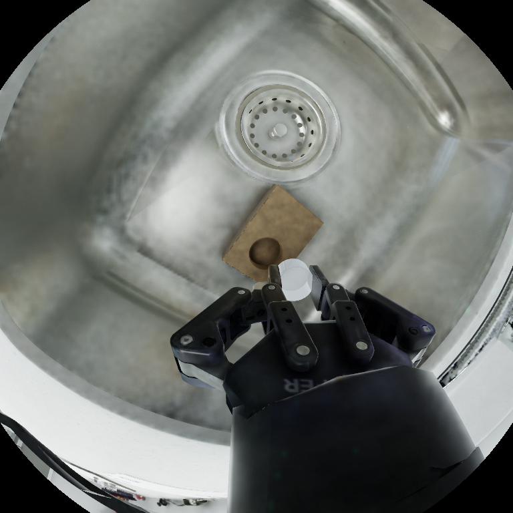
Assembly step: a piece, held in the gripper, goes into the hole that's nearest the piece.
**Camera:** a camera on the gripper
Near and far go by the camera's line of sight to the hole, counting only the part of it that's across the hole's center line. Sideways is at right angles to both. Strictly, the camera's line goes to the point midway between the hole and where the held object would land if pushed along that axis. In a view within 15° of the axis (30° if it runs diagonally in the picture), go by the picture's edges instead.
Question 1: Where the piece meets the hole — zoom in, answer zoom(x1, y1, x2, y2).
zoom(200, 230, 320, 350)
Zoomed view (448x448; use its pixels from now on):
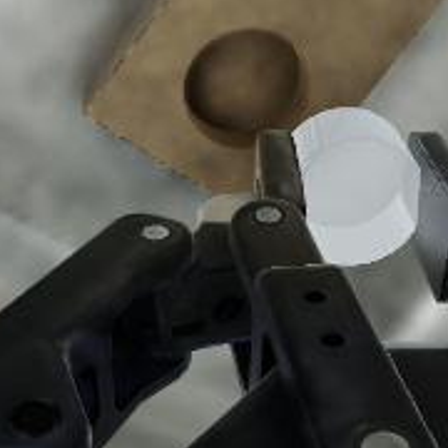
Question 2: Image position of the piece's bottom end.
(343, 169)
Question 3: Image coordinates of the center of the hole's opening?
(247, 90)
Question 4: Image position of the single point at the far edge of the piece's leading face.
(369, 219)
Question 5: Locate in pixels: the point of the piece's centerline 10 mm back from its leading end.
(350, 188)
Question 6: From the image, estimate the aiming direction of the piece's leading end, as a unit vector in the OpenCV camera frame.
[0.00, -0.32, 0.95]
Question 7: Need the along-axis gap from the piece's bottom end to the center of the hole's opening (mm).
21.9
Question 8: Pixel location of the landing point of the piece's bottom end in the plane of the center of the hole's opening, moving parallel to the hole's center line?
(318, 130)
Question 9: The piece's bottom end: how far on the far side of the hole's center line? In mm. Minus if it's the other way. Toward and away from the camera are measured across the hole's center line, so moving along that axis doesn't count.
19.1
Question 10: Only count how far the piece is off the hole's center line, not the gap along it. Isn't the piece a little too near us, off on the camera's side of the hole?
No
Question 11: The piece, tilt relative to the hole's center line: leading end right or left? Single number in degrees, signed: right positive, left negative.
5
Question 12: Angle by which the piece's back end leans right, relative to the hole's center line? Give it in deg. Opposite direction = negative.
-5
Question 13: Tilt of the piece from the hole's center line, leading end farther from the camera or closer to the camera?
farther
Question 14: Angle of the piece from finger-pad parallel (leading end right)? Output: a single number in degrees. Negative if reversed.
0
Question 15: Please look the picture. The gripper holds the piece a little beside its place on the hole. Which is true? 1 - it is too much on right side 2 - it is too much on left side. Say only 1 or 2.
1
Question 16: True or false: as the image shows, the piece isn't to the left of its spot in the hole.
True
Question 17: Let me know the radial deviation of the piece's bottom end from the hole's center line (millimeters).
21.7
